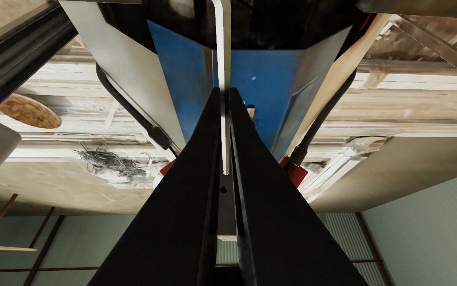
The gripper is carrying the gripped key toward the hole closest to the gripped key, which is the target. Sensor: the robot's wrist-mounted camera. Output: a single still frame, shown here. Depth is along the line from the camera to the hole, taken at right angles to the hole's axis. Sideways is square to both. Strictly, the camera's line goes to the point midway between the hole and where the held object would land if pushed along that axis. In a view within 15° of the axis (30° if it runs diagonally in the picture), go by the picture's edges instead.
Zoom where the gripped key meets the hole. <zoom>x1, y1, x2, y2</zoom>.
<zoom>170, 120, 270, 220</zoom>
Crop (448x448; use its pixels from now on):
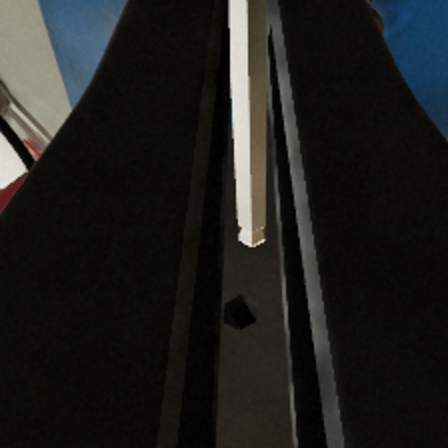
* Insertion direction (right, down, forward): [0.19, 0.57, 0.80]
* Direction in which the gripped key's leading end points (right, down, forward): [0.00, 0.60, 0.80]
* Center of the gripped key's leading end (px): (252, 237)
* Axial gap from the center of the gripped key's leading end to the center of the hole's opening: 13 mm
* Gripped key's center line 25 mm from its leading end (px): (250, 166)

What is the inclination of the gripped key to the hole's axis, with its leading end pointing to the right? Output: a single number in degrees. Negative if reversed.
-10

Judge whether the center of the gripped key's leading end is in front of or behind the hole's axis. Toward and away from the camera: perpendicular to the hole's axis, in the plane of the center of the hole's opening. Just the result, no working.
Behind

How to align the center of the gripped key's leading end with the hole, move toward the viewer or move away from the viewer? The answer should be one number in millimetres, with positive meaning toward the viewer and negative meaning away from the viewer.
6
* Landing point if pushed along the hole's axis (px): (265, 265)
